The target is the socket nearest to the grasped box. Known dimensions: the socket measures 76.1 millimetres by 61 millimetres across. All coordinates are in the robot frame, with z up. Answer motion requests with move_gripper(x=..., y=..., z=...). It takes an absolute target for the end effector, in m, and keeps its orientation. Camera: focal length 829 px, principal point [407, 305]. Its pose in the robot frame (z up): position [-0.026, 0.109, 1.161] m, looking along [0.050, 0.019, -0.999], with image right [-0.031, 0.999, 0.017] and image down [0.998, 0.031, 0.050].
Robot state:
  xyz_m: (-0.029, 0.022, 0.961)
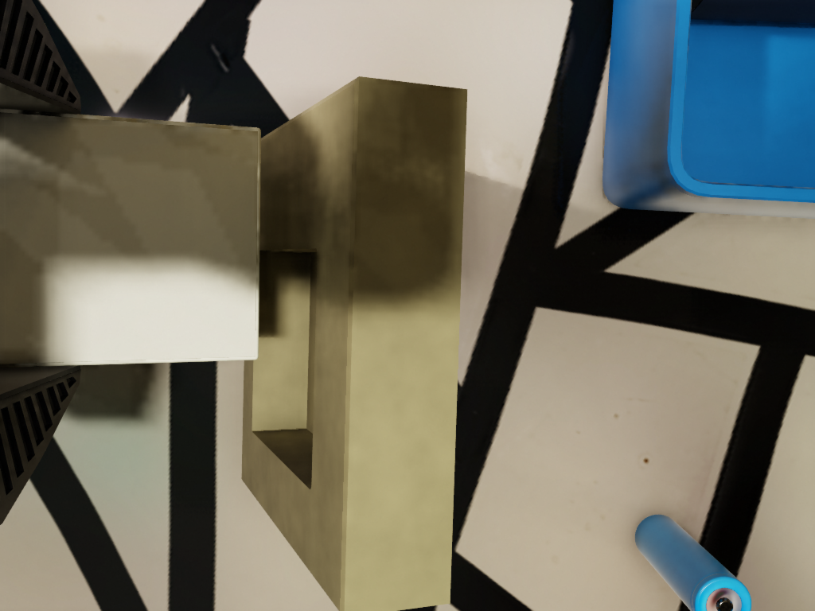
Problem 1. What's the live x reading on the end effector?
-0.029 m
